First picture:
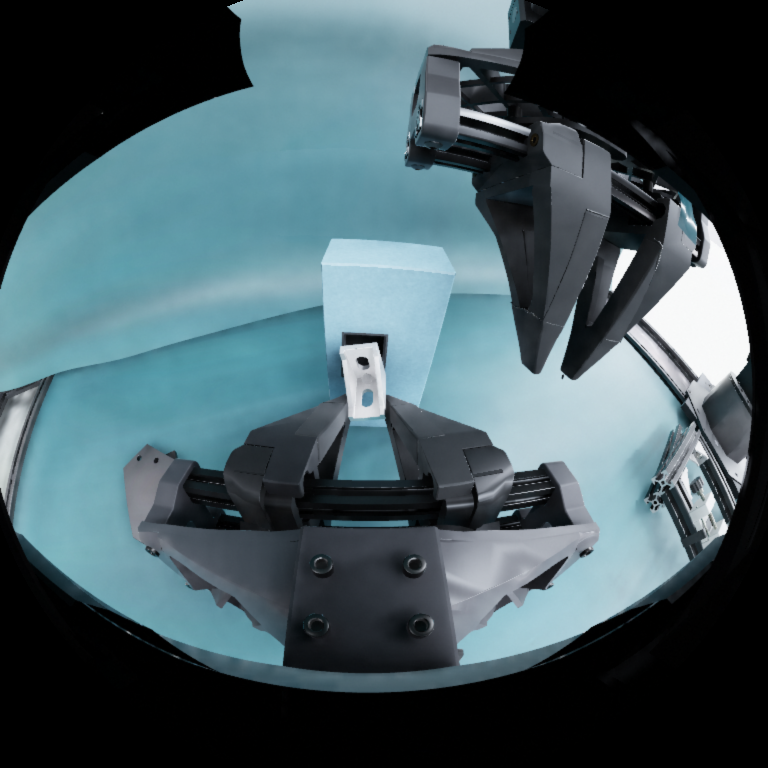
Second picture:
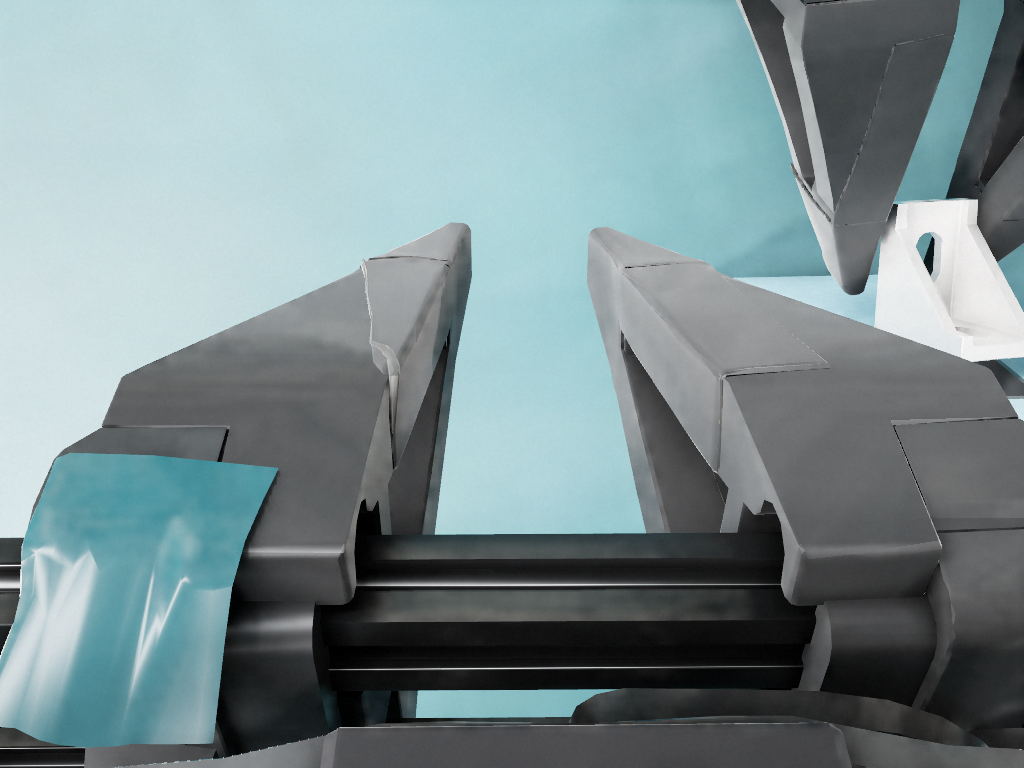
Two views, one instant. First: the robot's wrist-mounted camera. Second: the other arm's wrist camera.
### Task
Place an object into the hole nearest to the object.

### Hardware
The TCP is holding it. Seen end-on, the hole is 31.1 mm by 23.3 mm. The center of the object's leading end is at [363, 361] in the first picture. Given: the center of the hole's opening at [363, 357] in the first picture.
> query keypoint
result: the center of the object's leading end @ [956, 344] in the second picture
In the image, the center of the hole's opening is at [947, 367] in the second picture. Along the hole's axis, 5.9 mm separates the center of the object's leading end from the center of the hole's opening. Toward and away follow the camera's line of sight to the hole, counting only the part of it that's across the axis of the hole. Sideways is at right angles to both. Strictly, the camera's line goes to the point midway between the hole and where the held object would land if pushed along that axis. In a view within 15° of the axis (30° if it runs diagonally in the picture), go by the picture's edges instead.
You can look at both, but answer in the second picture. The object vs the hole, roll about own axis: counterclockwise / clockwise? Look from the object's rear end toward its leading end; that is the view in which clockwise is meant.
counterclockwise
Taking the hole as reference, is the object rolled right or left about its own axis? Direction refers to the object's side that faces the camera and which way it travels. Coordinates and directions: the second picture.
right
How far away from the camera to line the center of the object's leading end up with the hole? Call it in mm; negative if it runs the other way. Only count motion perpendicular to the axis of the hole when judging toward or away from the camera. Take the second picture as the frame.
2.4
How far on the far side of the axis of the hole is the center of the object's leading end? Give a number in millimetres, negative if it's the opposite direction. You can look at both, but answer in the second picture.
-2.4
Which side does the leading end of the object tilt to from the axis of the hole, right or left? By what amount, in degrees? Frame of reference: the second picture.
right, 4°
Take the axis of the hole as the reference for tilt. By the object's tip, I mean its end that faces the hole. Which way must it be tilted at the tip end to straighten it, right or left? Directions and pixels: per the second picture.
left
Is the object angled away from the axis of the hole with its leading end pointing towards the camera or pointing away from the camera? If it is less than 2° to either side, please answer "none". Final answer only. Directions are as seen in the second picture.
towards
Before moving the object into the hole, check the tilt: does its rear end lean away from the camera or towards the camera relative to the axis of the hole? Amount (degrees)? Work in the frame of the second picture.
away, 7°
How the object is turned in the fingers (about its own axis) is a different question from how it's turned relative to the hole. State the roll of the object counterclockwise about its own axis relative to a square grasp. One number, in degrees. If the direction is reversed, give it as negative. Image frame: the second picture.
11
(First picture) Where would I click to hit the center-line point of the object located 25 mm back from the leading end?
[362, 402]
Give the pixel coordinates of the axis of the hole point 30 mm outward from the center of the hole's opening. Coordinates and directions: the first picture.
[361, 400]
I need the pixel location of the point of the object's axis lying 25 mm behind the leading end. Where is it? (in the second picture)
[966, 218]
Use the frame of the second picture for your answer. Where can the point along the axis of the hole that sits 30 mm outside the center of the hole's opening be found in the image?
[969, 222]
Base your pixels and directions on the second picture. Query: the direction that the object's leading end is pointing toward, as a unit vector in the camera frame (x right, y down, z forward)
[0.03, 0.97, 0.25]
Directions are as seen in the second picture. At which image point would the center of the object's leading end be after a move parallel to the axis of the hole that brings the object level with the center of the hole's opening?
[952, 372]
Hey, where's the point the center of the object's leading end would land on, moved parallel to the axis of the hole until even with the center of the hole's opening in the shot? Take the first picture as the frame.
[364, 353]
